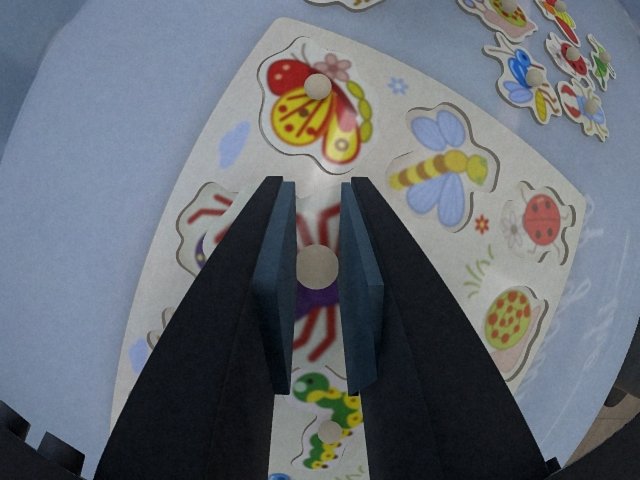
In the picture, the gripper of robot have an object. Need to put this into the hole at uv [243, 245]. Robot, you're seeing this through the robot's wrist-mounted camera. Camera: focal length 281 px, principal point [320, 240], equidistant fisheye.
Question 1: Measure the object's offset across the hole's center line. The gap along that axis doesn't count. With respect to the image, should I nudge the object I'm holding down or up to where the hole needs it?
up
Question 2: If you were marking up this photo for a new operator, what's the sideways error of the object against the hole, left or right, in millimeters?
Right, 29.0 mm
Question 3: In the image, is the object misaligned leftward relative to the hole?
No
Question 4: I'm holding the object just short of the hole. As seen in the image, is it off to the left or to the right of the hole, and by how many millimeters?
To the right, 29.0 mm
